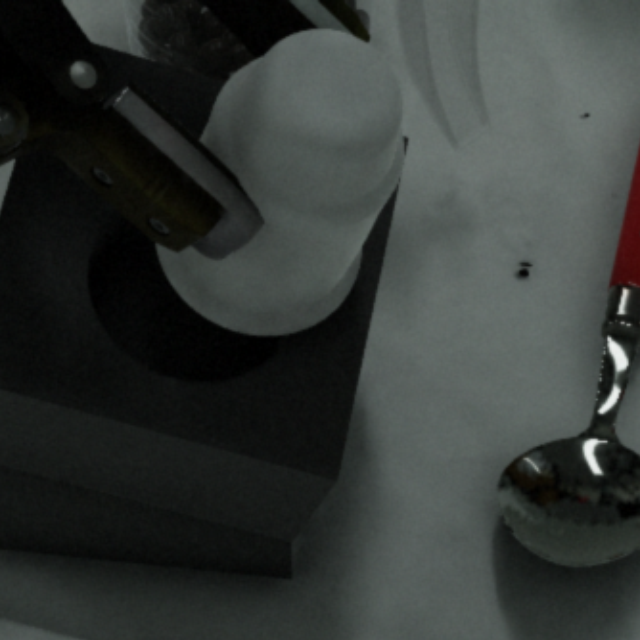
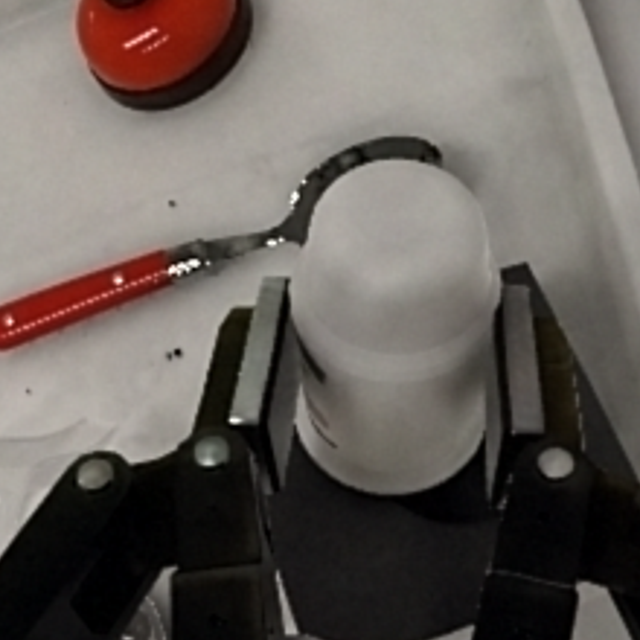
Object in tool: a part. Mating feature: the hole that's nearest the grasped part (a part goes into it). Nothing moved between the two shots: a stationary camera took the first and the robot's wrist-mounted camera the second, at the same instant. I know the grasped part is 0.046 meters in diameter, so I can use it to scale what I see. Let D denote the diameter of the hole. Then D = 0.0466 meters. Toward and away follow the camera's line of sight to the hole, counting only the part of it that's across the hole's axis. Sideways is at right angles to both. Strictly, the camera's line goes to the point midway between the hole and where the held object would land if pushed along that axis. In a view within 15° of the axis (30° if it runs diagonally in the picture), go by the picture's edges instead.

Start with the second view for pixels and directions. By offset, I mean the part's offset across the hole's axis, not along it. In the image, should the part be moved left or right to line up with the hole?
Right

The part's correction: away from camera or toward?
Toward the camera.

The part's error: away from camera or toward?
Away from the camera.
